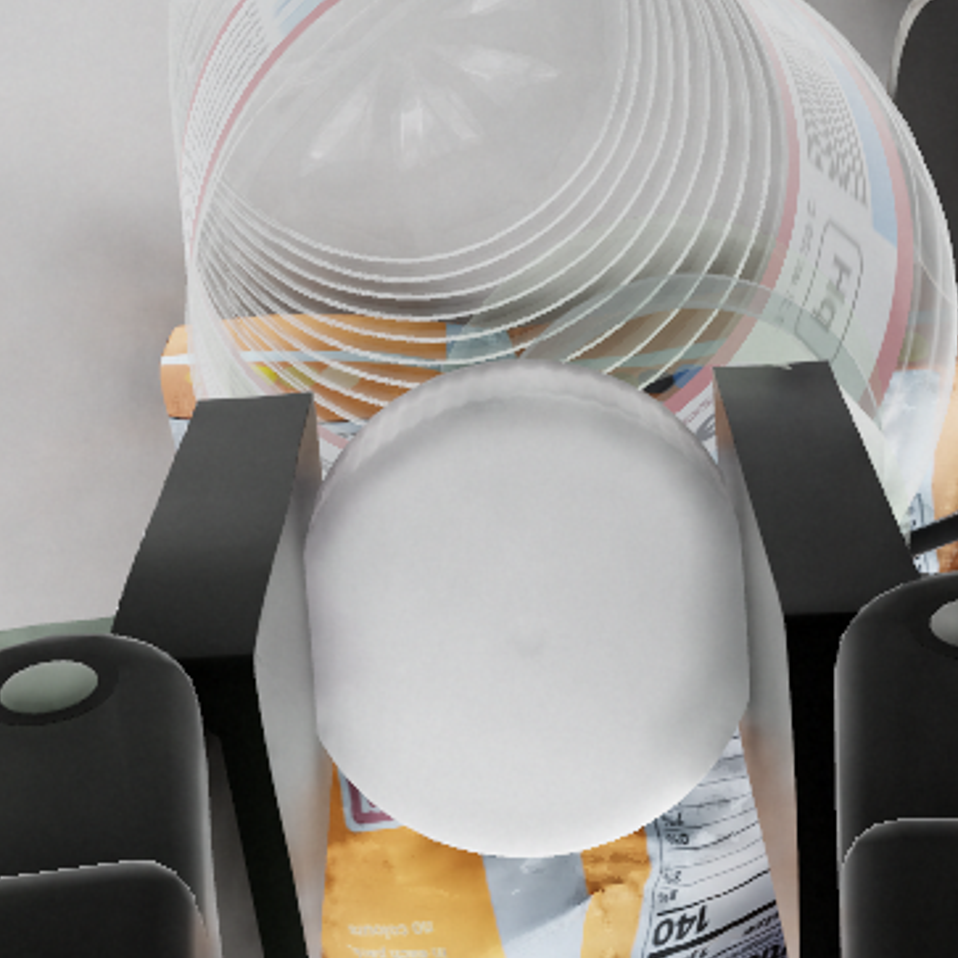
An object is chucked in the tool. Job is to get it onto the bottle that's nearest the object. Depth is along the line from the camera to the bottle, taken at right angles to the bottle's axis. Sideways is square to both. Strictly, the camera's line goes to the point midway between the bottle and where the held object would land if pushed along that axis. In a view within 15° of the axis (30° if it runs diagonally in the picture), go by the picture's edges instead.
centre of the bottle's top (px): (683,481)
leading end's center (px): (524,581)
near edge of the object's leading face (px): (424,382)
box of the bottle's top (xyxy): [474, 280, 886, 674]
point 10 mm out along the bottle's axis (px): (721,541)
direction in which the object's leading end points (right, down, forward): [-0.03, -0.12, 0.99]
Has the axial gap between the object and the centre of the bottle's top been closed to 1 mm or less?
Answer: no
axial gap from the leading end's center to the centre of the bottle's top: 11.9 mm
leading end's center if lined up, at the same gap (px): (728,553)
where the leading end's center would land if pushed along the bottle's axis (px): (494,506)
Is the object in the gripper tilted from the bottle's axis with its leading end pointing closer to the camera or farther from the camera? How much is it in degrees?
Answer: 11.6° farther
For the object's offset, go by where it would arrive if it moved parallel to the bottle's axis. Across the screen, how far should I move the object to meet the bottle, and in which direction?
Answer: 11.8 mm to the right
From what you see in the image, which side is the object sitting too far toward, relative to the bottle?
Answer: The left
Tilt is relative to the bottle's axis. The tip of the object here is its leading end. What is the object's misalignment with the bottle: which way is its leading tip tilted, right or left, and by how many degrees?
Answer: Right, 4.0 degrees
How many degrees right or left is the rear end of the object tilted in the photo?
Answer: 4.0° left.
